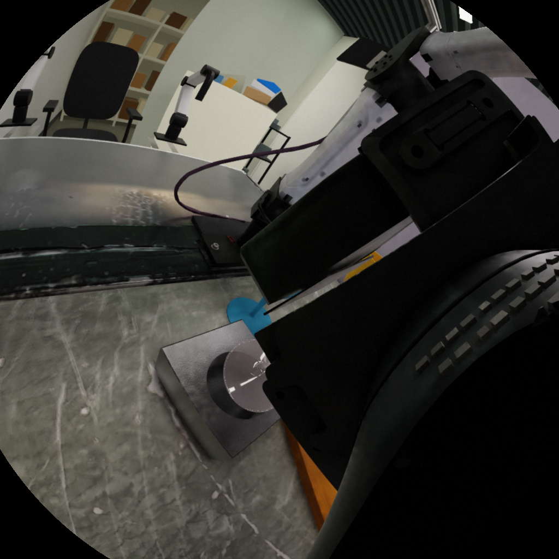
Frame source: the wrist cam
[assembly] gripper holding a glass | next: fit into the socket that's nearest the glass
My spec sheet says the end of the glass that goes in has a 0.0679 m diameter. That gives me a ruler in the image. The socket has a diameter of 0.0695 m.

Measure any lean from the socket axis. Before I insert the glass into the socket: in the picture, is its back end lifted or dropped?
Dropped
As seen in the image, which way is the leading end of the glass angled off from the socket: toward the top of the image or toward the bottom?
top
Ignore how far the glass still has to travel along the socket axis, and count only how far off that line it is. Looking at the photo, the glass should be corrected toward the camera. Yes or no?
Yes
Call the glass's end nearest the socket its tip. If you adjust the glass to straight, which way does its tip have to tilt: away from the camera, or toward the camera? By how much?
Toward the camera, 7 degrees
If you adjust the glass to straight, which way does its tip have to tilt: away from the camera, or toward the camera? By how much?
Toward the camera, 7 degrees
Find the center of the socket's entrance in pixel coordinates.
(242, 383)
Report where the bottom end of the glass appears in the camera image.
(257, 375)
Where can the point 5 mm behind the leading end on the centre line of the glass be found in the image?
(260, 374)
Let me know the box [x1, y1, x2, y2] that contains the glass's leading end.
[222, 339, 287, 412]
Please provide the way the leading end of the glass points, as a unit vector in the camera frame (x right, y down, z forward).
[-0.60, 0.45, 0.66]
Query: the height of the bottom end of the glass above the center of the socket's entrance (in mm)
17.1
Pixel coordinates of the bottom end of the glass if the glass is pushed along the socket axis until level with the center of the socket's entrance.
(249, 381)
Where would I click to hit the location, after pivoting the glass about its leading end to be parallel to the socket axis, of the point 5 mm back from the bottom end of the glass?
(260, 373)
